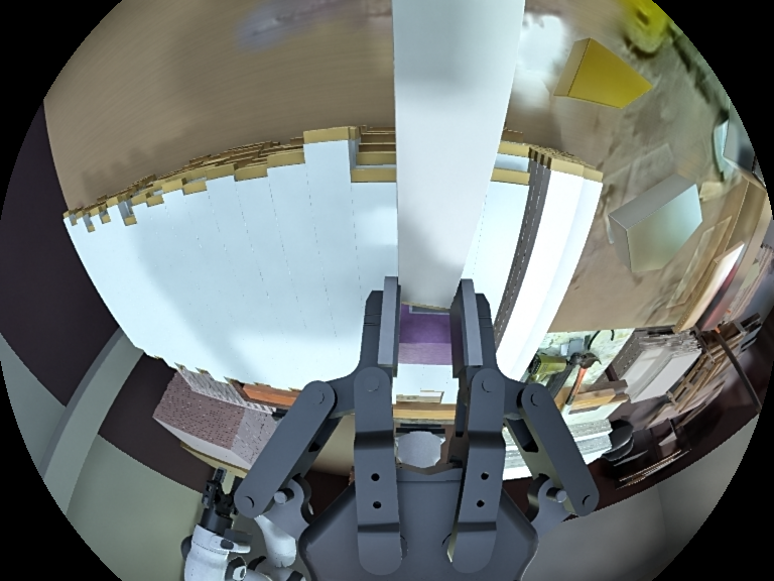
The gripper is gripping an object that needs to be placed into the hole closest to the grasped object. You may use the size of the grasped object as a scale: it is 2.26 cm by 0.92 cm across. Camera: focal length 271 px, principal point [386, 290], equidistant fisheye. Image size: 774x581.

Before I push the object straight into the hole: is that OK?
Not yet. Roll the object 7.6° counterclockwise, as seen from its rear end. Shift the object 5.8 mm right and 13.9 mm away from the camera. Then slide it straight in.
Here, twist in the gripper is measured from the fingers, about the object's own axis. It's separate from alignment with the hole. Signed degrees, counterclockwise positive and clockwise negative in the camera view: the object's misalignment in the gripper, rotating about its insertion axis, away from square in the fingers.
-8.9°
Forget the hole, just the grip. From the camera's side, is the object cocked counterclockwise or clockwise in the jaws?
clockwise
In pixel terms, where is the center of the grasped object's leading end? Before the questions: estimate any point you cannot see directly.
[424, 303]
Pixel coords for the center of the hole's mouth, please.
[436, 302]
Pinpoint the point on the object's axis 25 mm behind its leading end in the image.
[429, 271]
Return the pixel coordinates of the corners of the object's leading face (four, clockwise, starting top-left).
[400, 294], [449, 302], [448, 311], [399, 303]
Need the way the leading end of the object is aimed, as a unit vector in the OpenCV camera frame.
[0.04, 0.52, 0.85]
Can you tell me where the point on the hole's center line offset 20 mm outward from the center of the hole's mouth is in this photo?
[440, 282]
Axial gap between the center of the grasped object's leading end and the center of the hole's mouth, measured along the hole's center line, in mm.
21.9 mm
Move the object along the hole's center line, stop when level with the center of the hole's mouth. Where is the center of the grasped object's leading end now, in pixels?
[421, 322]
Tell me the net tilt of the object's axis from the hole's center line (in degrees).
0.4
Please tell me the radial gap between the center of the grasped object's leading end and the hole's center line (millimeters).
15.1
